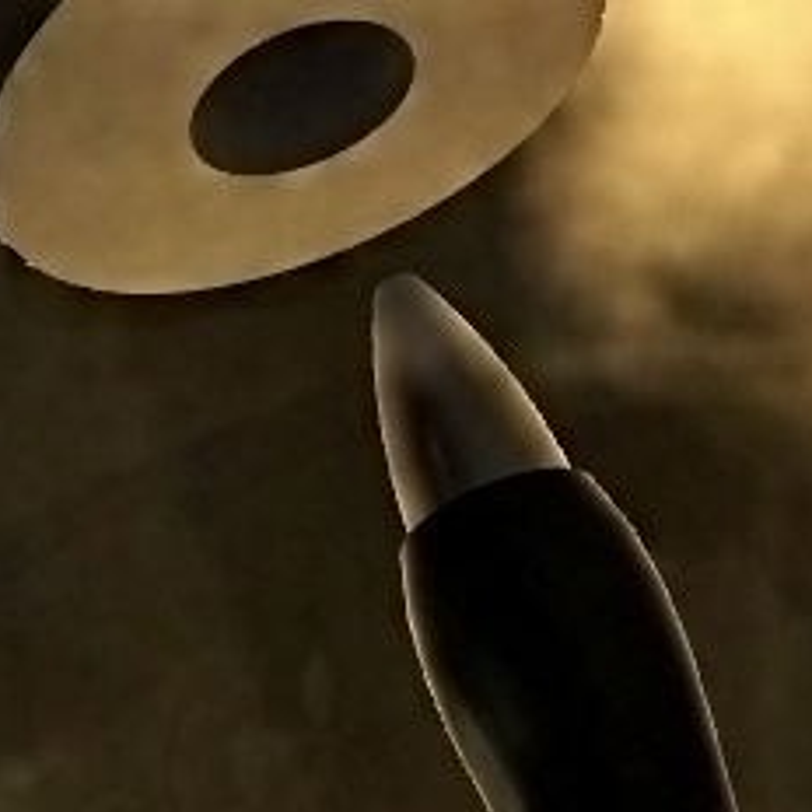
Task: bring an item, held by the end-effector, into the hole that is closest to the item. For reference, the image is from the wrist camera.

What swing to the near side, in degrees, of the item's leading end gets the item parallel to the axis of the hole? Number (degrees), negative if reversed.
3

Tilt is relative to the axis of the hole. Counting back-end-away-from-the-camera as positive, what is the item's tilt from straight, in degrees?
-3 degrees

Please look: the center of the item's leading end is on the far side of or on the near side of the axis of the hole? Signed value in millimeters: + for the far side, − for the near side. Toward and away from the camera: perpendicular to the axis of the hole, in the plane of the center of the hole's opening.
2.2
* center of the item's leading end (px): (395, 283)
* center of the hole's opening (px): (303, 101)
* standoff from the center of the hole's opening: 14.4 mm
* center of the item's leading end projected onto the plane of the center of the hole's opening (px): (313, 120)
